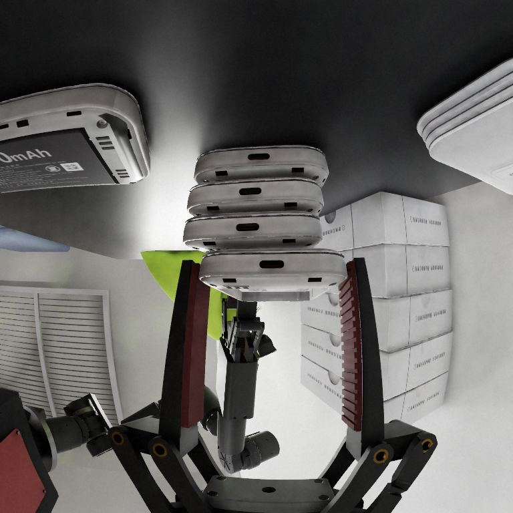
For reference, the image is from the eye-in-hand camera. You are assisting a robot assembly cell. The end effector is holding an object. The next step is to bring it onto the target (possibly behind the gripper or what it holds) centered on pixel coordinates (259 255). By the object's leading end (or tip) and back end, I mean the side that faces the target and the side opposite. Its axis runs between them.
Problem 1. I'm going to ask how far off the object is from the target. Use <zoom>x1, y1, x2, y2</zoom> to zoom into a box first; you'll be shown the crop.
<zoom>130, 20, 450, 340</zoom>
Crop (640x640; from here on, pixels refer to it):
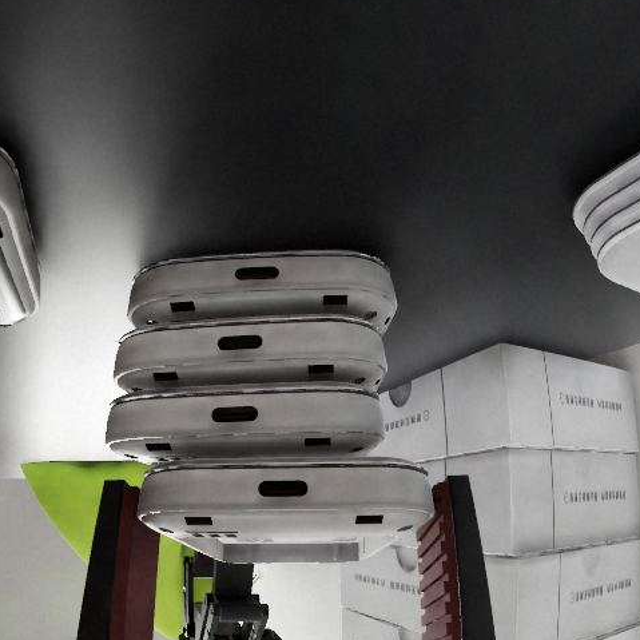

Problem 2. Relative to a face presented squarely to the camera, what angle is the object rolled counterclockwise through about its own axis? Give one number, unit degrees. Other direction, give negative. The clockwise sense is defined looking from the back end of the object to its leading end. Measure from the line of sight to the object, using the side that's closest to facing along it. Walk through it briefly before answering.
Across its leading end, its midline runs from (188, 503) to (389, 500)
Square to the camera, that would run from (188, 502) to (389, 501)
So it's rolled about 1° counterclockwise
Answer: 1

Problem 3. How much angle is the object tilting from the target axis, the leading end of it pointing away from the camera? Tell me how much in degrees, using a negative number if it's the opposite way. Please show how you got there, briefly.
If it were straight, the object would be seen about 89° from end-on
It's seen about 79° from end-on
Its back end leans 89 - 79 = 10° toward the camera, so its leading end points away from the camera
Answer: 10

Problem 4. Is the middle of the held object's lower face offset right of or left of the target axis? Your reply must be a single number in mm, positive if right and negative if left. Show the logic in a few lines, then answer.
Leading end at (288, 502), target at (259, 470)
Gap along the axis ≈ 9.7 mm
Pushed straight on, it lands at (287, 469)
Its miss has a component of 28.8 px right
Scale that way ≈ 3.39 px/mm
Offset = 28.8 / 3.39 = 8.5 mm
Answer: 8.5

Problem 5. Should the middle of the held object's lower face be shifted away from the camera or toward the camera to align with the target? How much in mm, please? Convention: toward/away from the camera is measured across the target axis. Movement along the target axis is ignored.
Hard to tell from this view: probably between 12.0 mm toward and 8.0 mm away. A closer look or another angle would help.

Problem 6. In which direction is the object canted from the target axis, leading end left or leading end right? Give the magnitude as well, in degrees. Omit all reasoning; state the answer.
1° right
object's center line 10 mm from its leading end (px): (288, 536)
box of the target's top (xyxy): [104, 447, 380, 482]
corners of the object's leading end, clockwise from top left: (133, 454), (435, 449), (366, 525), (216, 527)
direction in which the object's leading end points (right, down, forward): [0.01, -0.97, 0.24]
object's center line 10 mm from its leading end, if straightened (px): (289, 536)
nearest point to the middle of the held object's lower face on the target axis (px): (259, 503)
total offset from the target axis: 9.4 mm
